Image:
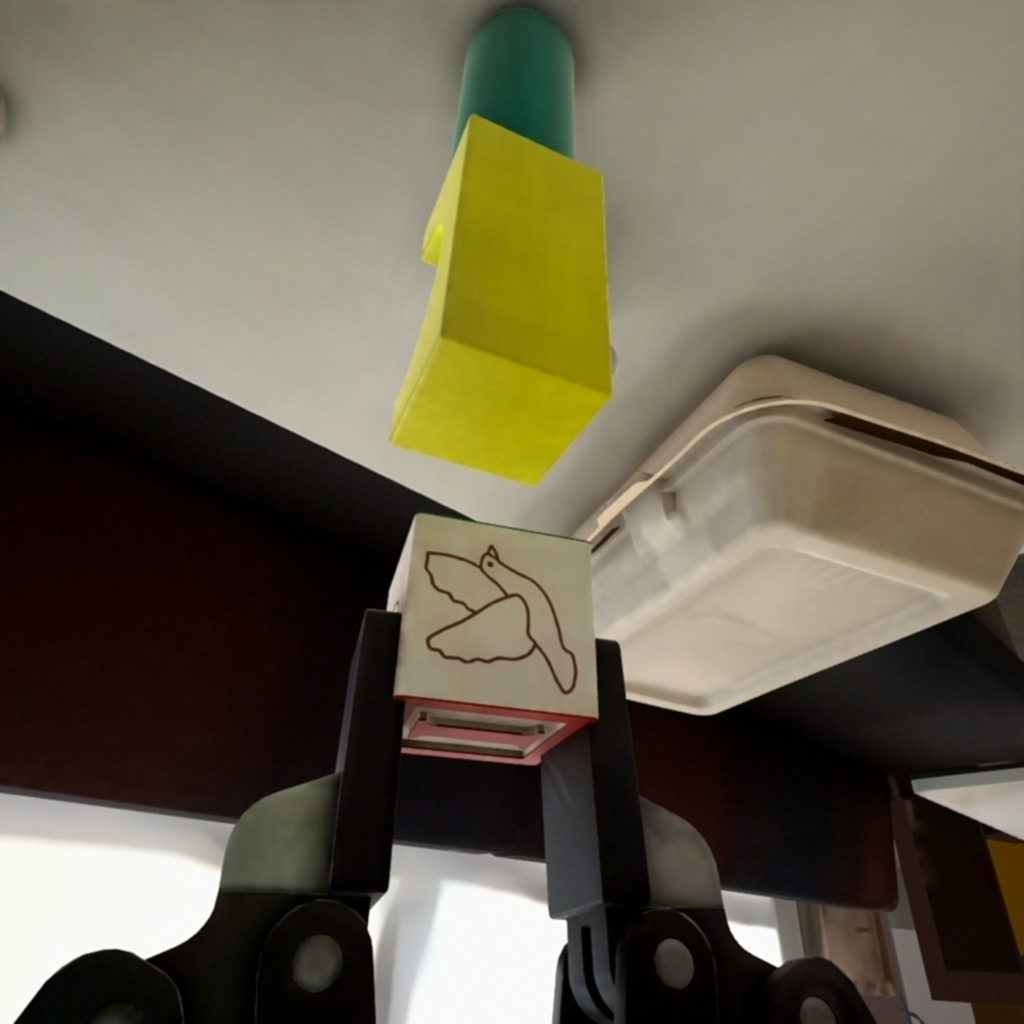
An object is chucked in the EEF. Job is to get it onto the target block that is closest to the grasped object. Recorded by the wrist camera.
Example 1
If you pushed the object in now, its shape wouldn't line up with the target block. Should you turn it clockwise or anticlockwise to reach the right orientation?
Turn it clockwise.

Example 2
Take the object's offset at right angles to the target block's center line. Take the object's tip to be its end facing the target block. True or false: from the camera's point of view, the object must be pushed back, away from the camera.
False
